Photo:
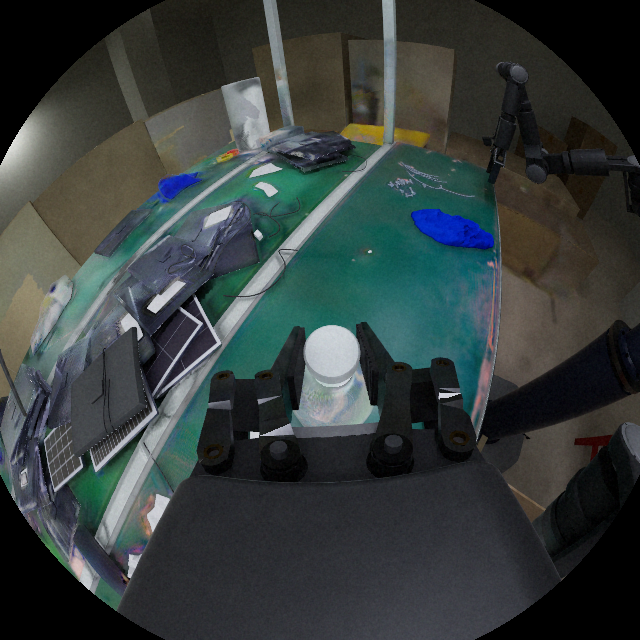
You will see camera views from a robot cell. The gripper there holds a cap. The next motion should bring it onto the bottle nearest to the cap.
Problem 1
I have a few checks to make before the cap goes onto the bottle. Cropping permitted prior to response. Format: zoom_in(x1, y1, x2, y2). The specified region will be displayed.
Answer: zoom_in(290, 310, 390, 410)
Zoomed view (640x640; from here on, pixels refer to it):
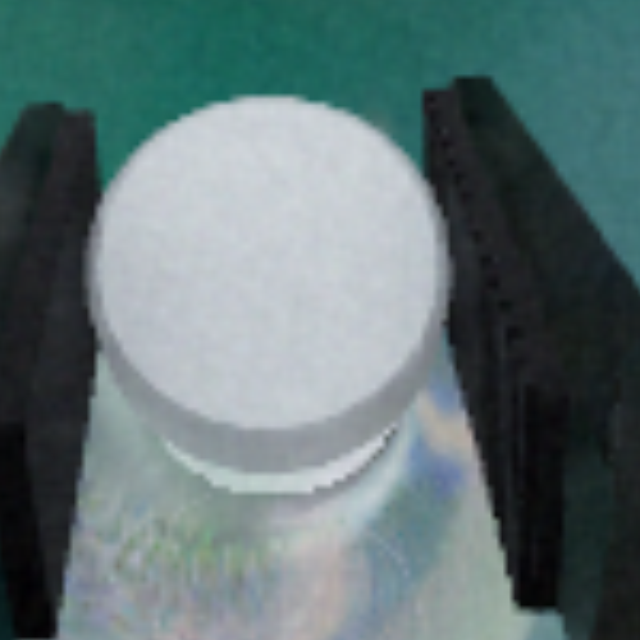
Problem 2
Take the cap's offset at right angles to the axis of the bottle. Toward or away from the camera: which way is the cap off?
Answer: Away from the camera
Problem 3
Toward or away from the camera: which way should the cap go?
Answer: Toward the camera
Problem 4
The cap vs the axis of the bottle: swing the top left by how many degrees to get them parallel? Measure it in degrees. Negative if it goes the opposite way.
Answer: 1
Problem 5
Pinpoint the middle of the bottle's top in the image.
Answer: (274, 366)
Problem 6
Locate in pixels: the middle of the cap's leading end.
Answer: (270, 307)
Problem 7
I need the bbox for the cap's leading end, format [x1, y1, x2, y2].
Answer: [100, 147, 440, 476]
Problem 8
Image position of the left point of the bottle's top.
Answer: (139, 379)
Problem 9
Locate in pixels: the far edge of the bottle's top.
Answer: (262, 244)
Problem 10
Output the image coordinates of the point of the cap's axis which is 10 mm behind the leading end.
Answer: (268, 281)
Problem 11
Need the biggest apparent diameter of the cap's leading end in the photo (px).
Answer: 342
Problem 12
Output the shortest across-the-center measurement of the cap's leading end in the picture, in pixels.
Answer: 326
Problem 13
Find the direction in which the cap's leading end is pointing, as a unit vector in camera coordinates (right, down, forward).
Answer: [0.06, 0.40, 0.91]
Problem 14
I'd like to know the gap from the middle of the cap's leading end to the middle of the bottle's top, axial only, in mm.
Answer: 13.7
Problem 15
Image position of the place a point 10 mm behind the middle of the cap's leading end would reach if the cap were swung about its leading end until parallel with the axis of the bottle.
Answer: (266, 269)
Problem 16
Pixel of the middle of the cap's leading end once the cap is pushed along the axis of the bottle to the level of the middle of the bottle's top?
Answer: (274, 352)
